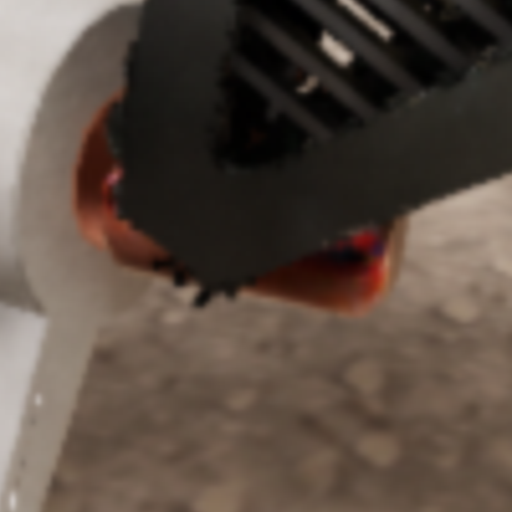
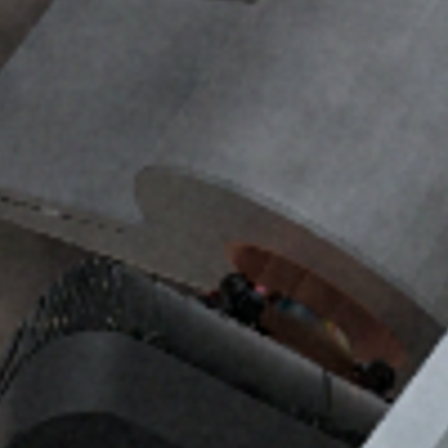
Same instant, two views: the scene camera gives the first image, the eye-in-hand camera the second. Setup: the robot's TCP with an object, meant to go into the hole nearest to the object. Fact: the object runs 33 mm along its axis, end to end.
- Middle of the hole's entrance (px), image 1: [120, 169]
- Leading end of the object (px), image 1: [121, 201]
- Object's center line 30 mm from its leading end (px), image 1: [368, 252]
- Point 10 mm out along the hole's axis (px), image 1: [194, 187]
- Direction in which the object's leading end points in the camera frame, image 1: [-0.93, -0.20, 0.29]
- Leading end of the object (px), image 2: [288, 310]
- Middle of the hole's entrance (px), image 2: [317, 307]
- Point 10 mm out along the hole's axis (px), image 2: [254, 407]
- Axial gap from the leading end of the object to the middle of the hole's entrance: 1 mm
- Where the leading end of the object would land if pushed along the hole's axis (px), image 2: [293, 302]
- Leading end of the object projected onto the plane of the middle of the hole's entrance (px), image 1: [114, 200]
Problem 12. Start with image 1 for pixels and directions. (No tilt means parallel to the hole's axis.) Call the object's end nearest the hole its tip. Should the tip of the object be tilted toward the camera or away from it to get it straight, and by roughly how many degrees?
Away from the camera, 8°
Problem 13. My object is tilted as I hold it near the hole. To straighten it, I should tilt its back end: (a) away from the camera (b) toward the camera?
b
